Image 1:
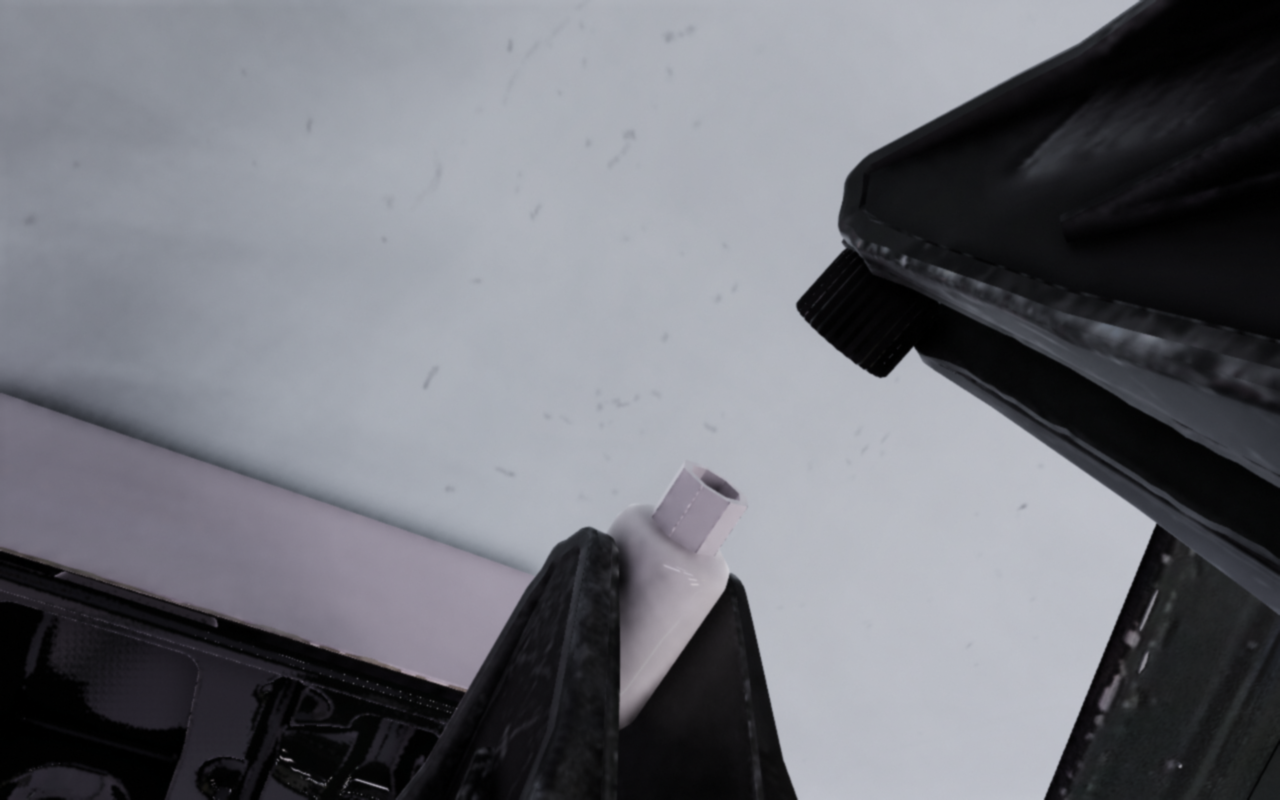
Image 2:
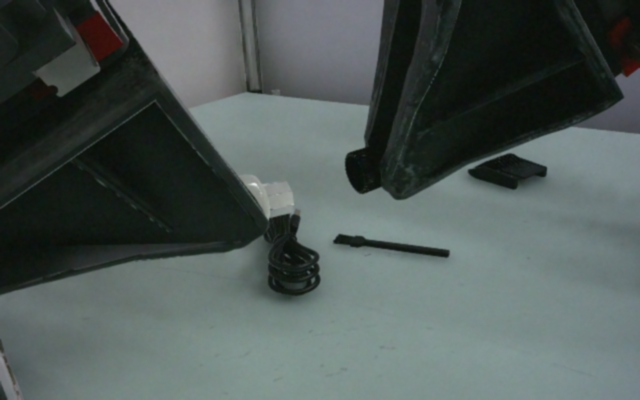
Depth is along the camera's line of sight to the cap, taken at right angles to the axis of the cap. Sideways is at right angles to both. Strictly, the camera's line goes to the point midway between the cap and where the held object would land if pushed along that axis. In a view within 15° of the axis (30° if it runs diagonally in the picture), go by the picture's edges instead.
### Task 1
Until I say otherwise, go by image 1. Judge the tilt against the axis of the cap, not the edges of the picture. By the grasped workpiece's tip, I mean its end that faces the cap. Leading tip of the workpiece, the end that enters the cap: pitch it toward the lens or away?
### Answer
Toward the lens
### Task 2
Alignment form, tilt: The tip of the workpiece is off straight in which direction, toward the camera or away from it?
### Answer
The tip is off straight by 7° away from the camera.
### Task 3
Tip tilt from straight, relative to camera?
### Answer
7° away from the camera.
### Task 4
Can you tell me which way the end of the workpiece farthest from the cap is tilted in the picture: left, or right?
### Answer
Right
